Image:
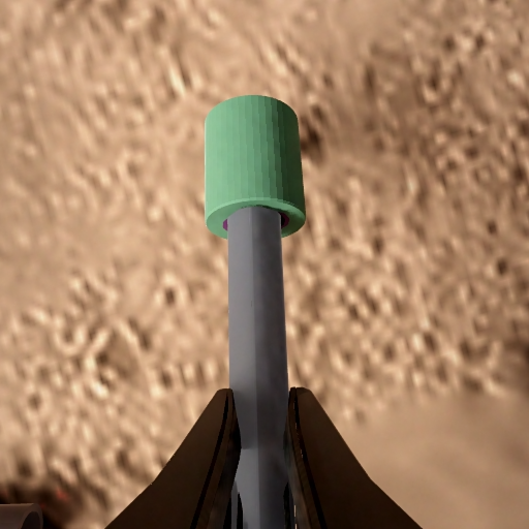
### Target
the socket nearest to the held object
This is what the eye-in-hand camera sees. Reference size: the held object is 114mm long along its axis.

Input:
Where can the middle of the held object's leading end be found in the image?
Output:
(253, 218)
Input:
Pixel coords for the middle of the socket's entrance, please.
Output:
(255, 223)
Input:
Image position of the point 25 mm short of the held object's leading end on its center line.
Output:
(256, 323)
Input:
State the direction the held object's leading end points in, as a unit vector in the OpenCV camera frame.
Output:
[-0.03, -0.95, 0.32]
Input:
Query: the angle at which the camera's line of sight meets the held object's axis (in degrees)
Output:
66°
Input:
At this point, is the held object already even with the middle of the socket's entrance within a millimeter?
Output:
Yes
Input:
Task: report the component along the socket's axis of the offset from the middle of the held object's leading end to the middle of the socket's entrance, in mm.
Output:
0.5 mm
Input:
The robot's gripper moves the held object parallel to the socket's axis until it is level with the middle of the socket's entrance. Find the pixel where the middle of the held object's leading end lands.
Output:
(253, 216)
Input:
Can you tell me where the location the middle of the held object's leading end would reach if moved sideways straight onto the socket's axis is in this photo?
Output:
(255, 225)
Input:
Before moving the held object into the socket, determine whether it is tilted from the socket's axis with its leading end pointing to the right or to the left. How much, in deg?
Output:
Right, 1°
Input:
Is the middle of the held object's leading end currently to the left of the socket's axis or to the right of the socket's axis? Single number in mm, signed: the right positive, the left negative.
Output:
-0.4
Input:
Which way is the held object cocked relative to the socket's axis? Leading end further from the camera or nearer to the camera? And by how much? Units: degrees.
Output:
Nearer, 1°
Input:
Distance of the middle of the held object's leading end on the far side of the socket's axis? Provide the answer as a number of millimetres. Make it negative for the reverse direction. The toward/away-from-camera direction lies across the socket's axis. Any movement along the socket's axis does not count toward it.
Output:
-4.0
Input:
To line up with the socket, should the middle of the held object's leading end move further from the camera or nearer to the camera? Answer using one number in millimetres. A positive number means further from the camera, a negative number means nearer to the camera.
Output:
4.0
